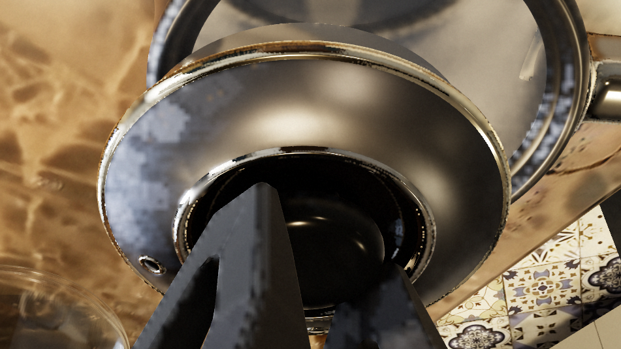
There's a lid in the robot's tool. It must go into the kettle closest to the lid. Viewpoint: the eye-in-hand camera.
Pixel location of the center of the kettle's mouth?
[367, 114]
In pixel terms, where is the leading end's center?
[305, 165]
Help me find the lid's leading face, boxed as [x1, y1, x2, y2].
[134, 19, 474, 271]
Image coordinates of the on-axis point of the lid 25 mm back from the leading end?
[304, 257]
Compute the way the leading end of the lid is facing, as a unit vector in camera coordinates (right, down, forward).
[-0.01, -0.70, 0.71]
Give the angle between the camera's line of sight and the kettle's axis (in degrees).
39°
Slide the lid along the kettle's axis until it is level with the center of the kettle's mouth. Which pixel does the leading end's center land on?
[305, 140]
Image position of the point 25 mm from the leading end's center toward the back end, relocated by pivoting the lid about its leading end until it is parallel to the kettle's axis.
[305, 257]
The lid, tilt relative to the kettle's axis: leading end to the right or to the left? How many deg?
0°
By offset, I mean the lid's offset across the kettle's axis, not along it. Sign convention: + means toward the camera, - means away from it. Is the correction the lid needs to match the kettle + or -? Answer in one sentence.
The correction is +.
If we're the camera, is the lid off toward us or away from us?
away from us
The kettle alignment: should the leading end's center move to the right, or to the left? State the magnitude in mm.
Right, 13.3 mm
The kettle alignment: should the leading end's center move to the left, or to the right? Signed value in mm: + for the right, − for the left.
13.3
